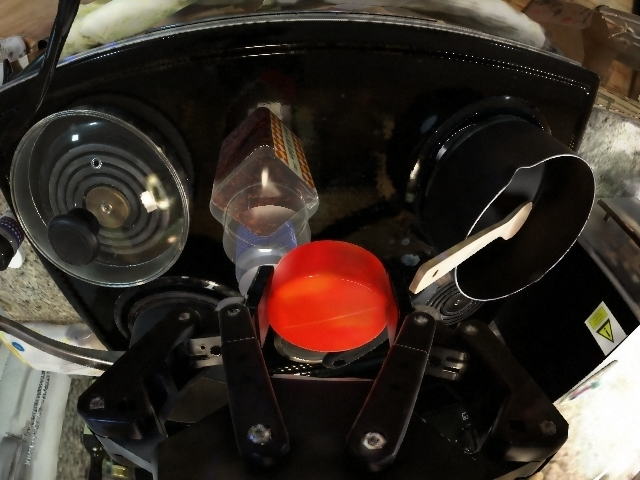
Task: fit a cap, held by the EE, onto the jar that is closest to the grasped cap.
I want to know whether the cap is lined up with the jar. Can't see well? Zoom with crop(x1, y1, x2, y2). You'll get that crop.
crop(150, 90, 490, 430)
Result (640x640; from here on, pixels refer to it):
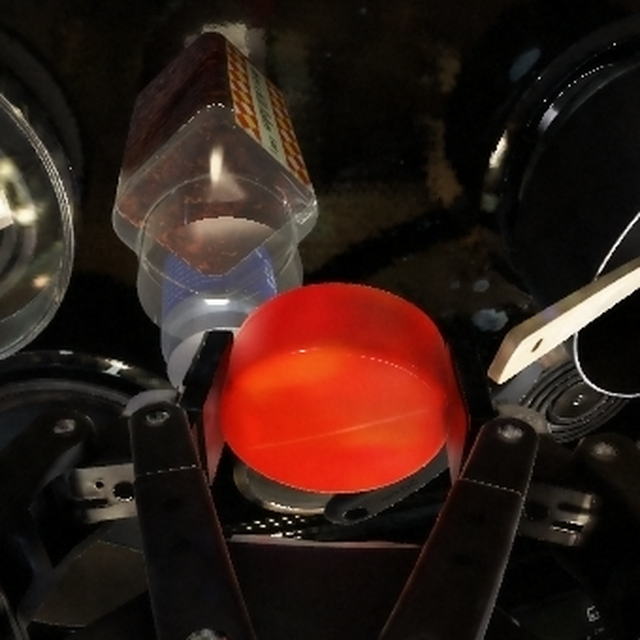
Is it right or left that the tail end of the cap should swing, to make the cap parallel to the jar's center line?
Right
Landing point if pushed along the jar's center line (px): (314, 276)
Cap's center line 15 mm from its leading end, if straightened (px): (351, 410)
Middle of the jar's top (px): (220, 286)
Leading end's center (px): (338, 365)
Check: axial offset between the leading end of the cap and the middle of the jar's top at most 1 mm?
No
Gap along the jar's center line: 36.6 mm
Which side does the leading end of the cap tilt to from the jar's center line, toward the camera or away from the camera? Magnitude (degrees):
6 degrees away
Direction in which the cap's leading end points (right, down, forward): [0.06, -0.60, 0.80]
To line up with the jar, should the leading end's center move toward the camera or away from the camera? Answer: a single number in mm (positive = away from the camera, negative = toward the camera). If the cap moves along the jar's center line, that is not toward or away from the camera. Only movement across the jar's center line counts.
-2.8
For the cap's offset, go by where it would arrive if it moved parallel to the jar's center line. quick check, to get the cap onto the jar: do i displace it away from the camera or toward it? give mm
toward the camera, 2.8 mm
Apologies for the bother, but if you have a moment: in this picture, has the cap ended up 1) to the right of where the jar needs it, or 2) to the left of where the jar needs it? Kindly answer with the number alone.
1
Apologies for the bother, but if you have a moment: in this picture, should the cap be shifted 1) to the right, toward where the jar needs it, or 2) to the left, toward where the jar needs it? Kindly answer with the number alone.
2
